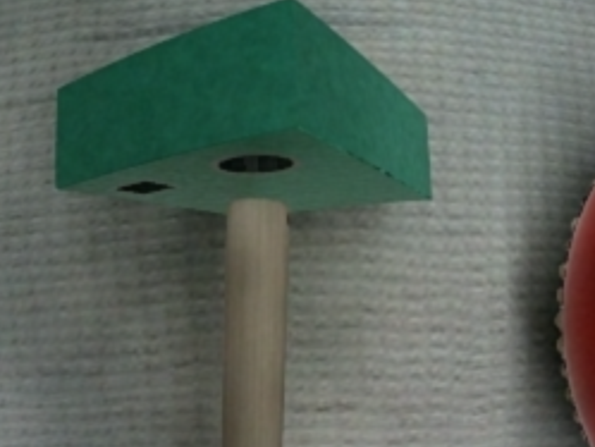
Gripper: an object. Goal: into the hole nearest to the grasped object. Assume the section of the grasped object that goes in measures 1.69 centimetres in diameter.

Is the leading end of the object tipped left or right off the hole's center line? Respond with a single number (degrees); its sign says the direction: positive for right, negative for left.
3
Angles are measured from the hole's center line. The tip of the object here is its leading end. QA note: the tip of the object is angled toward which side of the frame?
Right
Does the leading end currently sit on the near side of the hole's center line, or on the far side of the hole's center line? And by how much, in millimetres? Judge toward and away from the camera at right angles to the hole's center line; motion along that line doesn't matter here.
Hard to tell from this view: probably between 18 mm to the near side and 5 mm to the near side. A closer look or another angle would help.
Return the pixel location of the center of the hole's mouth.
x=255, y=164
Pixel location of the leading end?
x=258, y=201
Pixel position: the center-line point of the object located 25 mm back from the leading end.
x=256, y=293
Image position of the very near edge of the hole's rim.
x=255, y=155
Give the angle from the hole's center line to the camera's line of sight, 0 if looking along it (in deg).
76°
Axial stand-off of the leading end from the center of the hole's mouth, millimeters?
13 mm
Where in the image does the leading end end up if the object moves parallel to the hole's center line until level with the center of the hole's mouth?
x=257, y=156
